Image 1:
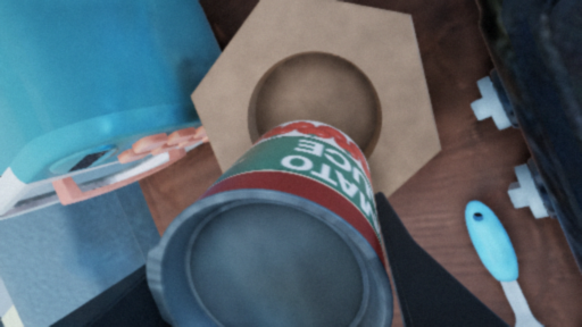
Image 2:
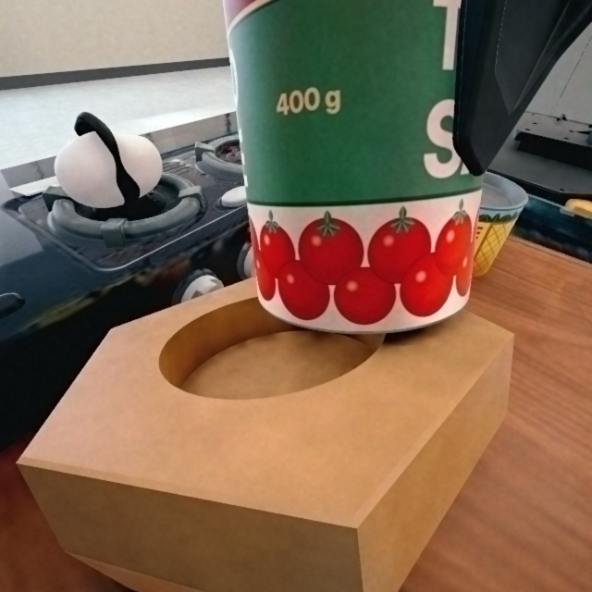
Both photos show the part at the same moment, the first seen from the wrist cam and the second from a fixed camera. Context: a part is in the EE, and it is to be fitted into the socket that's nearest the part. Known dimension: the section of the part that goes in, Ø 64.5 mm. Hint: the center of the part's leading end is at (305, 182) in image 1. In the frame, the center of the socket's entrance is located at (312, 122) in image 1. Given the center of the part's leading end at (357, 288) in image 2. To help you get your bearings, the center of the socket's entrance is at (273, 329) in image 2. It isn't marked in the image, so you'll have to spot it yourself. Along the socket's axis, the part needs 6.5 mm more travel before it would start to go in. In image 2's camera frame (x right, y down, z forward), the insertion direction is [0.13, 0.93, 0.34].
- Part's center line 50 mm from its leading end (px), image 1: (287, 236)
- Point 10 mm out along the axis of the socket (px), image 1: (311, 126)
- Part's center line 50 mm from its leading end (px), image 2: (357, 115)
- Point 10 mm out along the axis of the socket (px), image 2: (268, 299)
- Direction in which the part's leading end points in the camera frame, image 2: [0.07, 0.93, 0.36]
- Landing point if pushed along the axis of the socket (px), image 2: (359, 306)
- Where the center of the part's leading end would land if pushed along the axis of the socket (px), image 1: (306, 178)
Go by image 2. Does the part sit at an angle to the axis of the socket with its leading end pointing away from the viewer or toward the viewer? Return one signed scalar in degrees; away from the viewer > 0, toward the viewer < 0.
1
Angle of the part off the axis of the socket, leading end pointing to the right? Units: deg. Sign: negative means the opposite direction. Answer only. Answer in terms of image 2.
-4
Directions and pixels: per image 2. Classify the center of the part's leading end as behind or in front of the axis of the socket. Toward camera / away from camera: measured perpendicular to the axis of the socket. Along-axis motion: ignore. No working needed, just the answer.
Behind
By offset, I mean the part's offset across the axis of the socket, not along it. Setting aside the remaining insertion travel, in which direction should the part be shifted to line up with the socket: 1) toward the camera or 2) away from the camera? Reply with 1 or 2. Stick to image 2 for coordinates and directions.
1
